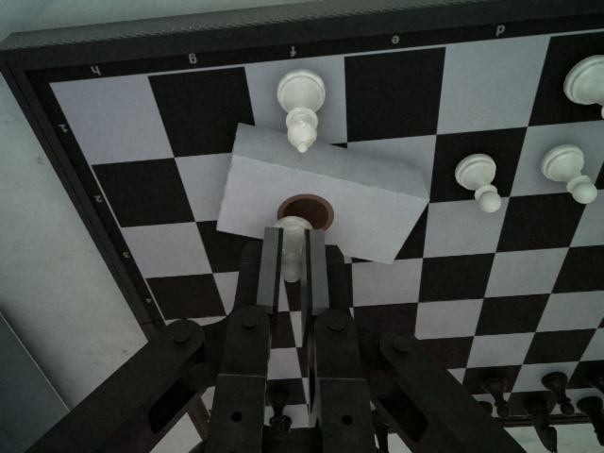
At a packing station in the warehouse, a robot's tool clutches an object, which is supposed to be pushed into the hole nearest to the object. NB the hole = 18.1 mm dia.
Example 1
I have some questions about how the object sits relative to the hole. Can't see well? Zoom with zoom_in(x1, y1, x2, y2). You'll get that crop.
zoom_in(220, 170, 360, 310)
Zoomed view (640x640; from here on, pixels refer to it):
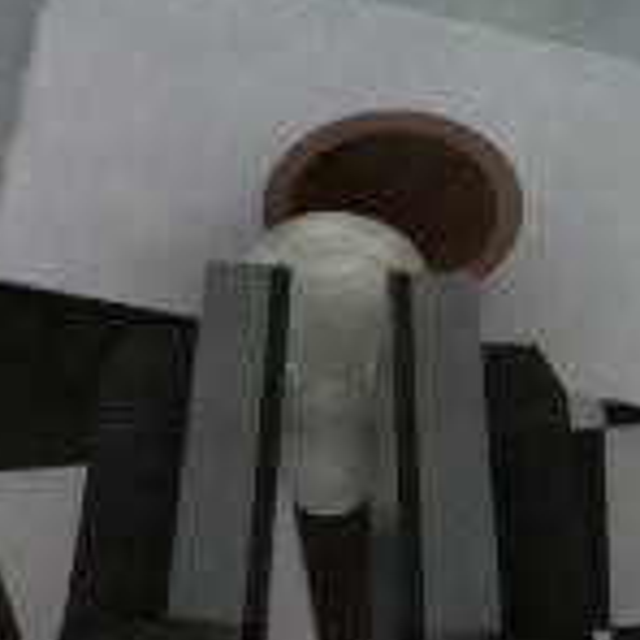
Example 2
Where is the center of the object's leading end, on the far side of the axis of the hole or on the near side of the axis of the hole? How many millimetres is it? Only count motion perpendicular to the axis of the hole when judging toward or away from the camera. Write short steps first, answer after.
Leading end at (334, 278), hole at (392, 212)
Gap along the axis ≈ 2.5 mm
Pushed straight in, it lands at (334, 259)
Its miss has a component of 45.7 px to the far side
Scale that way ≈ 8.65 px/mm
Offset = 45.7 / 8.65 = 5.3 mm
Final answer: far side, 5.3 mm
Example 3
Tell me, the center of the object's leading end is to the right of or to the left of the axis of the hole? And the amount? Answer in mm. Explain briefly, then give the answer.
Leading end at (334, 278), hole at (392, 212)
Gap along the axis ≈ 2.5 mm
Pushed straight in, it lands at (334, 259)
Its miss has a component of 58.2 px left
Scale that way ≈ 11.58 px/mm
Offset = 58.2 / 11.58 = 5.0 mm
Final answer: left, 5.0 mm
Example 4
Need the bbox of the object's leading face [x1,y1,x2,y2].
[241, 206, 428, 345]
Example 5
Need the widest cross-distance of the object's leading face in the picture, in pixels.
187 px
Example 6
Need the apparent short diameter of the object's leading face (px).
138 px
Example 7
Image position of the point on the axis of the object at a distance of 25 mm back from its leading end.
(326, 494)
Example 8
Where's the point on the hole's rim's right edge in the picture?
(498, 211)
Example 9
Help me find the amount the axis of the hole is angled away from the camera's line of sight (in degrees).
41°
